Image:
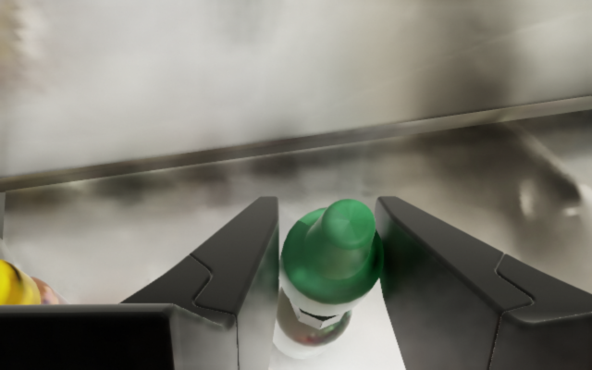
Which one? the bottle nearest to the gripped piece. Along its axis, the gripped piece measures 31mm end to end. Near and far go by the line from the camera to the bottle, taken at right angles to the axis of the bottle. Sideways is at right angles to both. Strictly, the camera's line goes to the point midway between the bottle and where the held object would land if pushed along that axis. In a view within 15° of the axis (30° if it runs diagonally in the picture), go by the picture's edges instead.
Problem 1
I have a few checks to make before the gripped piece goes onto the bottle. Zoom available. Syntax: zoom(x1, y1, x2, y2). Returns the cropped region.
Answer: zoom(250, 180, 440, 370)
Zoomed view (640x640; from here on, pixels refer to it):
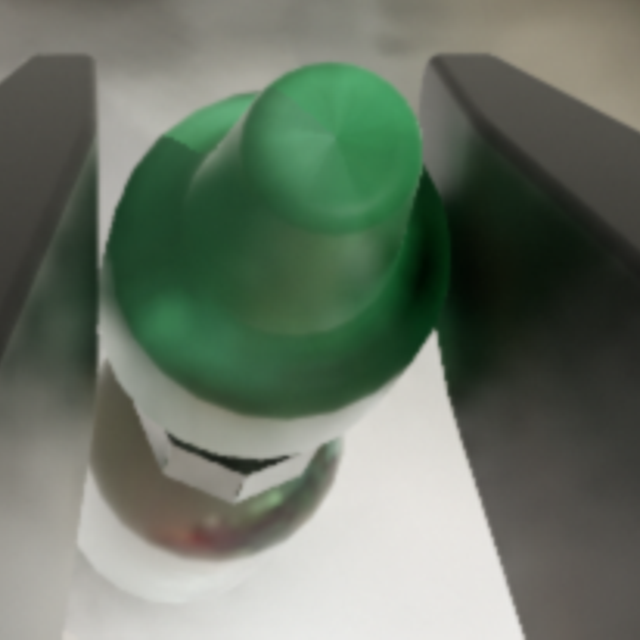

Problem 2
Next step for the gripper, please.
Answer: Move the gripped piece 1 mm right and 3 mm farther from the camera. Then slide it straight on.

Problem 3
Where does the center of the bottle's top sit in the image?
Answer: [242, 369]

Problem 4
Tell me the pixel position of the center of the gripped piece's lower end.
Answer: [254, 303]

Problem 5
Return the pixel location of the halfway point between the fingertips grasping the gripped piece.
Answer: [241, 135]

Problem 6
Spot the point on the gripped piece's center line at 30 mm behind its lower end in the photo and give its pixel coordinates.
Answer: [303, 134]

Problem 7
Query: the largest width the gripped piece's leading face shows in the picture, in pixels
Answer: 315 px

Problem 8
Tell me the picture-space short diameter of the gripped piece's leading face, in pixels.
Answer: 308 px

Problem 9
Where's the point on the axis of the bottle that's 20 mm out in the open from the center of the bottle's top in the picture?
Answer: [271, 293]

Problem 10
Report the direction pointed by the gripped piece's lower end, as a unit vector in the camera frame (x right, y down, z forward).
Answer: [-0.03, 0.42, 0.91]

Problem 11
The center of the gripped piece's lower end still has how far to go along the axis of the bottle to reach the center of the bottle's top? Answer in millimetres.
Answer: 25 mm

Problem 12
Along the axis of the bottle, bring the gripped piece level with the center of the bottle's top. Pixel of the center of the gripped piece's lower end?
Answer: [220, 397]
